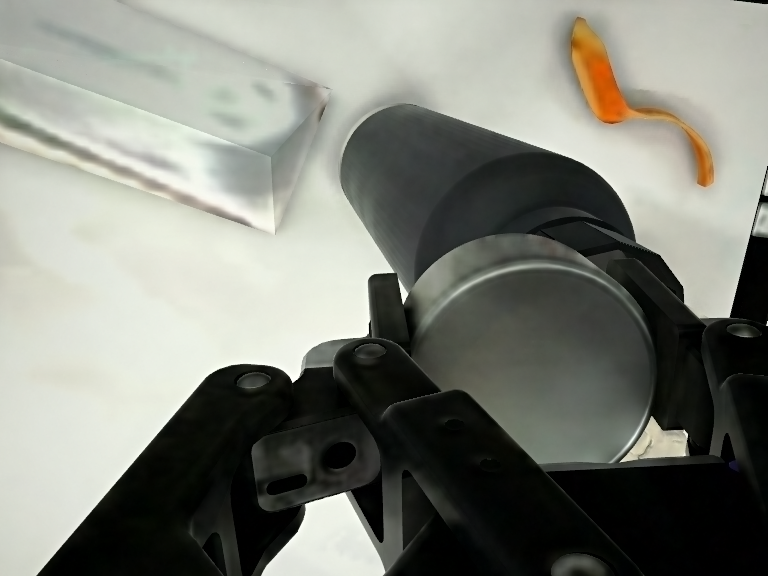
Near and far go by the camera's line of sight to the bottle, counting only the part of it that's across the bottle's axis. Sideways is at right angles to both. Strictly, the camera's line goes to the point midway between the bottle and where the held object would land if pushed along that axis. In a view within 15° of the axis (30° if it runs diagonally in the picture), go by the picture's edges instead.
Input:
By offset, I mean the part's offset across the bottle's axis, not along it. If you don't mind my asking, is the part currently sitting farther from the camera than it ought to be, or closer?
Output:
closer

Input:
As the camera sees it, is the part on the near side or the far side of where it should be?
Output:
the near side

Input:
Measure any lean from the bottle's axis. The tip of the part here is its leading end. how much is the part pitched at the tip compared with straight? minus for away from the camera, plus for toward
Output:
-9°

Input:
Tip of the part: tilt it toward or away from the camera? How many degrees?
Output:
Toward, 9°

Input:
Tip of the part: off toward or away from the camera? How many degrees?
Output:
Away, 9°
